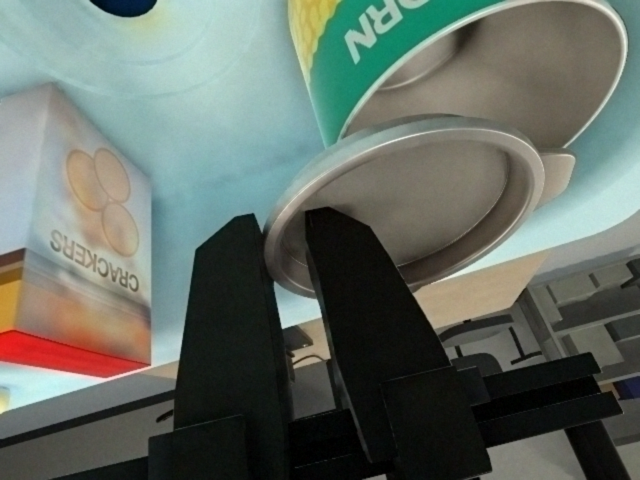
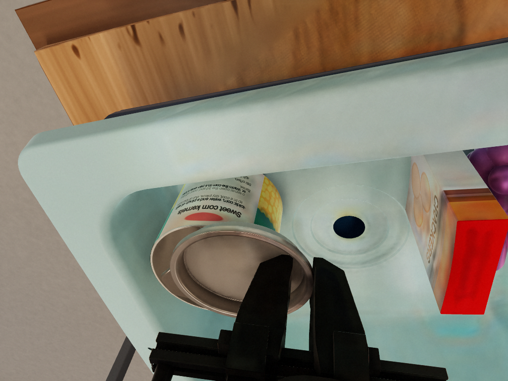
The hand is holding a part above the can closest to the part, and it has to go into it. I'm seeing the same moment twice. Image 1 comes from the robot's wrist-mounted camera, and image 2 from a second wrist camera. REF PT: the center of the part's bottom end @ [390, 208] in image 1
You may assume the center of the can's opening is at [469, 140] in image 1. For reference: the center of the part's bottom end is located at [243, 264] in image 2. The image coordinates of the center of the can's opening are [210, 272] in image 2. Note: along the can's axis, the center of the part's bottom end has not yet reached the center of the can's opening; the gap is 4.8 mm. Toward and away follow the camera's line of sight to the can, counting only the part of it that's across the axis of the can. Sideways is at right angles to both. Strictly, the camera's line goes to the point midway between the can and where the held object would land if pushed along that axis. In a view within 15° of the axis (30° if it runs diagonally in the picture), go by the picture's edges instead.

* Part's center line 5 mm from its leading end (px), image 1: [396, 225]
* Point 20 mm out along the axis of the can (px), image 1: [511, 218]
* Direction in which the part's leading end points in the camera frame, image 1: [-0.20, -0.82, 0.54]
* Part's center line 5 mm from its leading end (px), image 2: [242, 273]
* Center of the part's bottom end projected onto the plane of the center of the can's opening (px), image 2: [245, 256]
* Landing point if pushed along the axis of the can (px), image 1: [384, 192]
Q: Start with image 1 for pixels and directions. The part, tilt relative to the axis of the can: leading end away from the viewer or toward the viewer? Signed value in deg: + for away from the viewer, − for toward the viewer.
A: 5
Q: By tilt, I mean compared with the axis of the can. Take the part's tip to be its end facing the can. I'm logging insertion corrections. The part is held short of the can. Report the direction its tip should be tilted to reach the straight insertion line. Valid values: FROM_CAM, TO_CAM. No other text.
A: TO_CAM
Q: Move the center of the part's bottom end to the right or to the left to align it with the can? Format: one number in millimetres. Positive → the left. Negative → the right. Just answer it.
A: -21.4
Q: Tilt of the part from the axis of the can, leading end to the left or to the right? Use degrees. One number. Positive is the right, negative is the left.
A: -1
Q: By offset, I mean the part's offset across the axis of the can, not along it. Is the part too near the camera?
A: No
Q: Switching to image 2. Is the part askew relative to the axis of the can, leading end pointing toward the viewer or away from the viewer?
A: Toward
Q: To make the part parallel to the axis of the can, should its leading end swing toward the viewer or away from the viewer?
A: Away
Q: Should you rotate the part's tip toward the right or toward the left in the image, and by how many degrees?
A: Toward the right, 2°
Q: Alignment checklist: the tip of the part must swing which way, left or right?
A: right
